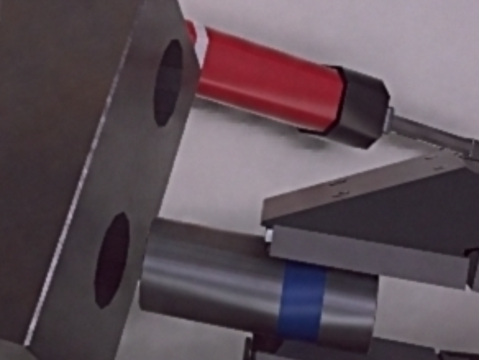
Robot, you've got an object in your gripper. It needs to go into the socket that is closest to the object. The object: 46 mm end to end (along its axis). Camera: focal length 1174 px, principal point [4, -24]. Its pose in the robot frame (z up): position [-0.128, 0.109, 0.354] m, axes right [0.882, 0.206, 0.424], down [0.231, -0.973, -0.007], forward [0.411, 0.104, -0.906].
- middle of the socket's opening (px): [112, 260]
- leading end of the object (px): [147, 262]
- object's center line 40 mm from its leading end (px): [342, 300]
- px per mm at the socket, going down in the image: 4.9
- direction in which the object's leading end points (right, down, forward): [-0.96, -0.13, 0.26]
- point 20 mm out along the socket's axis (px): [204, 284]
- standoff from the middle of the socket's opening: 6.1 mm
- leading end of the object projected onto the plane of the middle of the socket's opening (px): [120, 255]
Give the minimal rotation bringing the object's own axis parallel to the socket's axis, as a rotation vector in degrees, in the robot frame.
[2, -10, -2]
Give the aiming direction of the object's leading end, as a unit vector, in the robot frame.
[-0.77, -0.05, -0.64]
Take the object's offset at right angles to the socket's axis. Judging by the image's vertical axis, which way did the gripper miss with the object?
Up
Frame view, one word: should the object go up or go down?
down
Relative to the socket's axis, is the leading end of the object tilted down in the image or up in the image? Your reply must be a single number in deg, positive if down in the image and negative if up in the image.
4
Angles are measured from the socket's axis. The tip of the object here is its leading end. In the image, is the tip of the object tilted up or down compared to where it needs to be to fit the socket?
down
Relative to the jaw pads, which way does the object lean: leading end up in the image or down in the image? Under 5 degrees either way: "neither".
neither
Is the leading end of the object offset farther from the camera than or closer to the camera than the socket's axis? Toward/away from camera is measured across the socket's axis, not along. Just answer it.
farther
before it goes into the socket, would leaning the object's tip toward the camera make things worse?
yes
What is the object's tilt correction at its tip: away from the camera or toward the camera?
The tip needs 9° away from the camera.
